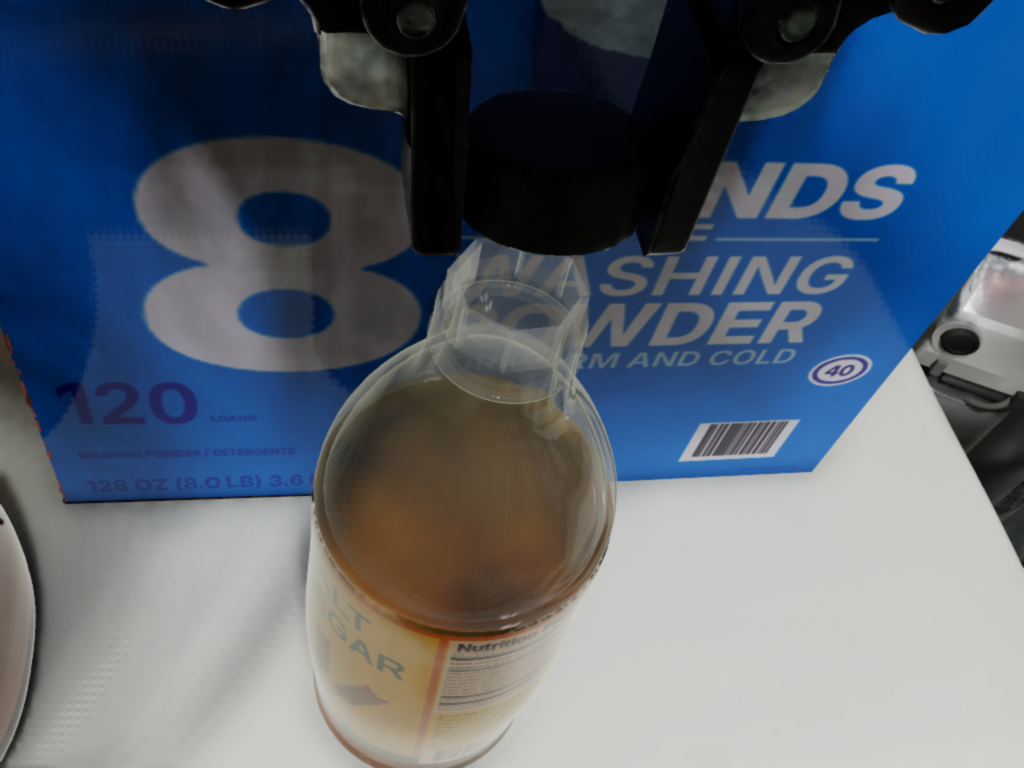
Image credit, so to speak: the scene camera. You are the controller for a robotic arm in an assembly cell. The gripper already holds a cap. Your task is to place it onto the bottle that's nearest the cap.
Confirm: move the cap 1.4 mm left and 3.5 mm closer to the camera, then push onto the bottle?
No. Tilt the cap's tail end 7 degrees right and 9 degrees closer to the camera, pivoting on its lower end. Then make that move, and guide it straight on.
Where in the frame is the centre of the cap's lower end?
(548, 203)
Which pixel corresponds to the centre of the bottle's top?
(518, 283)
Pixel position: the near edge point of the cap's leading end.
(533, 255)
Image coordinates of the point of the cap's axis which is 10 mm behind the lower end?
(555, 146)
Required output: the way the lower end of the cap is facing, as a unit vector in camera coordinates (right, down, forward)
[-0.08, 0.74, 0.67]
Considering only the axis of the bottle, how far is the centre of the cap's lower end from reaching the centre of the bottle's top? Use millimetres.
15.5 mm
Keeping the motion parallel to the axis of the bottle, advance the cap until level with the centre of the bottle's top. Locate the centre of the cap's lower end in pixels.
(530, 271)
